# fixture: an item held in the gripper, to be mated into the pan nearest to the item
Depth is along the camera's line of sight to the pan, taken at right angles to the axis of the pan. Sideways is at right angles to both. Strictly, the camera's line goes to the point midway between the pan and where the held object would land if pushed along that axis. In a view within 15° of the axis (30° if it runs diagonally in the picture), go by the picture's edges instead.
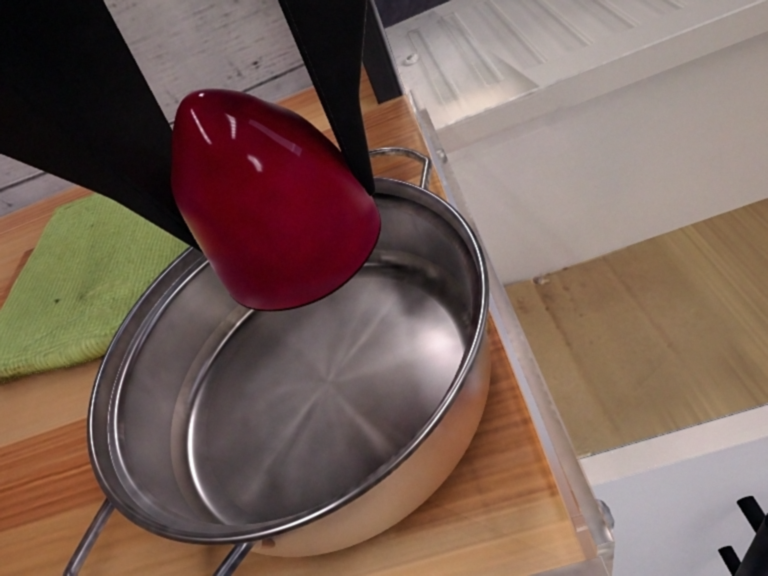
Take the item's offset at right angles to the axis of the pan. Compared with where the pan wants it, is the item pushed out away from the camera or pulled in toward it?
Pushed out
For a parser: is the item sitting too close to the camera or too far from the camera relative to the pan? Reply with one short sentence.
It is too far from the camera.
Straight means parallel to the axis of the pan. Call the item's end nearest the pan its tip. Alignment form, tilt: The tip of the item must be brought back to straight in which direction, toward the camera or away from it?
The tip must be brought back 4° toward the camera.
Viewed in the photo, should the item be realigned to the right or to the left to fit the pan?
Left
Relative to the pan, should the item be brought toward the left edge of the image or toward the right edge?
It should be brought toward the left edge.
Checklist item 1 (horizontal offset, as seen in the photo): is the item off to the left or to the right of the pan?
Right
